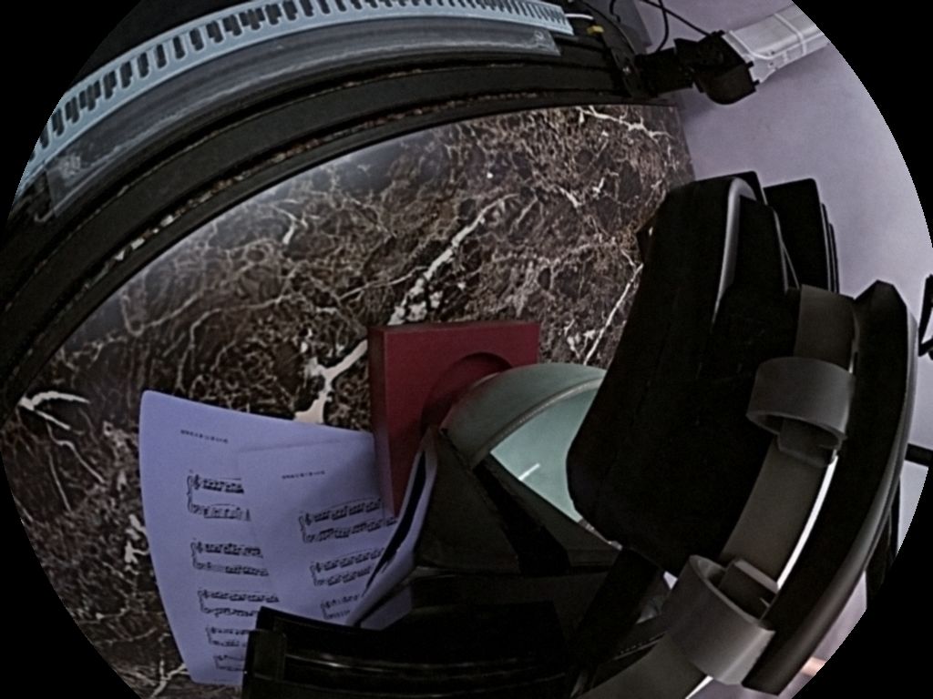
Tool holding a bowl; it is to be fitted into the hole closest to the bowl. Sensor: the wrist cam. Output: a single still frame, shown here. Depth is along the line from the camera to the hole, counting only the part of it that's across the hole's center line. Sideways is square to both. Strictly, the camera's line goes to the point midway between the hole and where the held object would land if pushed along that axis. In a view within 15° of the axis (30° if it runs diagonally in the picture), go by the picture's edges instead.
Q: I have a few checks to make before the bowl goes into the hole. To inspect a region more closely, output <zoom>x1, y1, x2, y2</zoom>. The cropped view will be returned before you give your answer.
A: <zoom>340, 280, 630, 570</zoom>
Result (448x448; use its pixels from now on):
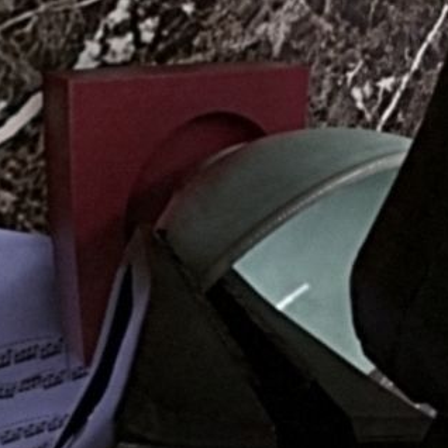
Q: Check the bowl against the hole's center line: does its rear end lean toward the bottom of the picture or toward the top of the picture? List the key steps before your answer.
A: Leading end at (234, 209)
50 mm back along its center line: (309, 304)
If it were straight, that would be at (339, 261)
The difference has a component of 52.3 px toward the bottom of the picture
At about 3.32 px/mm, that's 52.3 / 3.32 = 15.8 mm
Its rear end leans asin(15.8 / 50) = 18° that way, so its leading end points toward the top of the picture
Answer: Down
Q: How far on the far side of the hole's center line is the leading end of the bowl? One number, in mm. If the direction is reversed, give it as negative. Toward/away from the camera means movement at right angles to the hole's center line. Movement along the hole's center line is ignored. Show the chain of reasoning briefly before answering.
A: Leading end at (234, 209), hole at (210, 209)
Gap along the axis ≈ 10.9 mm
Pushed straight in, it lands at (216, 200)
Its miss has a component of 0.5 px to the far side
Scale that way ≈ 1.92 px/mm
Offset = 0.5 / 1.92 = 0.3 mm
Answer: 0.3
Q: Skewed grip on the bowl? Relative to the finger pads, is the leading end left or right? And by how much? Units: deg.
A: Left, 14 degrees
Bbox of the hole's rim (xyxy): [123, 111, 280, 298]
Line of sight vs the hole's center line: 43 degrees
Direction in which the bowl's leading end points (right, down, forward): [-0.40, -0.44, 0.81]
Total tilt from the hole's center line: 18 degrees
